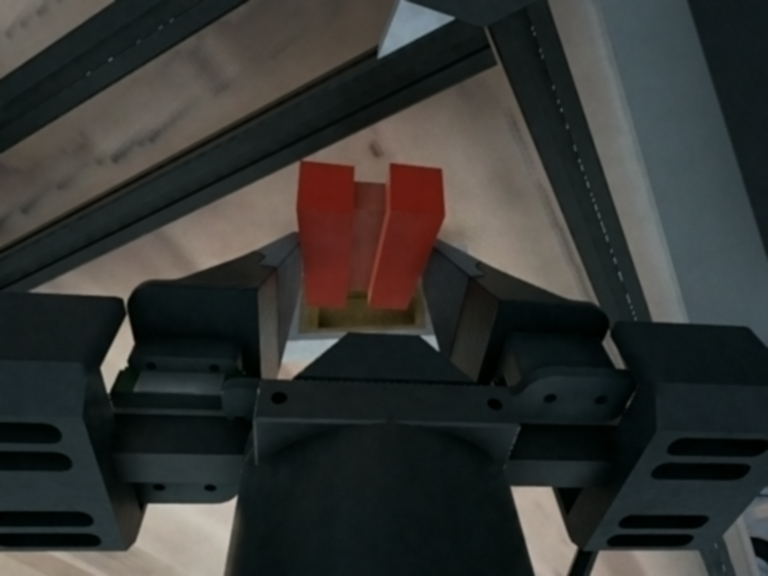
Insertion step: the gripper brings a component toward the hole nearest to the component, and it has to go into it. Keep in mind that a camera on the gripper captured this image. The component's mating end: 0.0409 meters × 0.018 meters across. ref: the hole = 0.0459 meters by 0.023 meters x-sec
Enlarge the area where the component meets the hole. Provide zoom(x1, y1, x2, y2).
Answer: zoom(240, 130, 470, 360)
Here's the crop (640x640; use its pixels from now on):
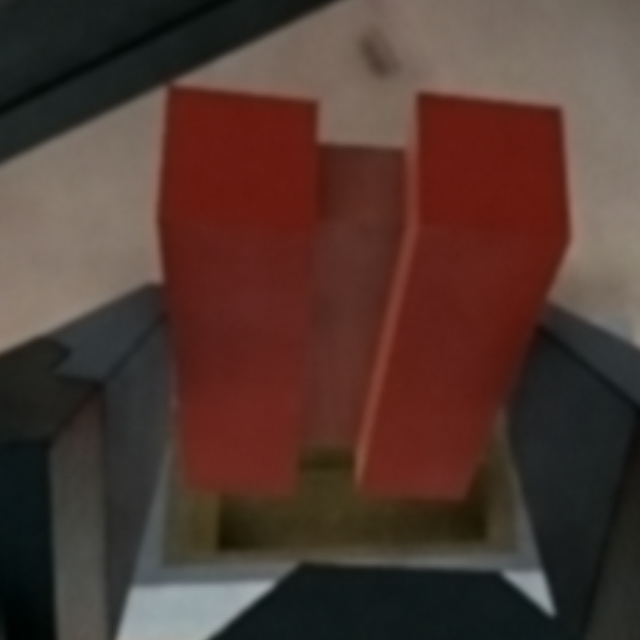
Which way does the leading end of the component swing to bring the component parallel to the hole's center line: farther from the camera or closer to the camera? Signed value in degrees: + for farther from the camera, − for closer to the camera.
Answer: -3
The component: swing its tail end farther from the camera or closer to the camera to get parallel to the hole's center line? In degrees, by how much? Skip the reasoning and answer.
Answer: 3° farther
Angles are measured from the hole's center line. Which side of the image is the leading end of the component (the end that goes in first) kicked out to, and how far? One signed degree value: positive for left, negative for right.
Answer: 11°
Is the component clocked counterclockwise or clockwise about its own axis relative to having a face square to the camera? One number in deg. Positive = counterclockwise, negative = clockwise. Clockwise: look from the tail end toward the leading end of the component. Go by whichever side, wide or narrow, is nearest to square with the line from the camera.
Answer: 7
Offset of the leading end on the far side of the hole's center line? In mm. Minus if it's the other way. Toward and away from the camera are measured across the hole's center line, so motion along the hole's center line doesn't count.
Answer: -2.3
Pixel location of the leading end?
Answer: [325, 441]
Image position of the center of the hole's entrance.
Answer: [338, 479]
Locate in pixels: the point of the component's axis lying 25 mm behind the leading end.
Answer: [338, 354]
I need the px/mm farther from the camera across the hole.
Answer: 5.7
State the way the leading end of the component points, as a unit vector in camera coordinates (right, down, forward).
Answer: [-0.11, 0.46, 0.88]
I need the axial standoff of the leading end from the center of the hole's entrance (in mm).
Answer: 17.2
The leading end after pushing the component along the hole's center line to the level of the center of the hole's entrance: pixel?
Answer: [339, 493]
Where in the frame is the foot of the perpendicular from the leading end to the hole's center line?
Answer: [324, 427]
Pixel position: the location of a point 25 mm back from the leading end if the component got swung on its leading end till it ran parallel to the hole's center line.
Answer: [301, 353]
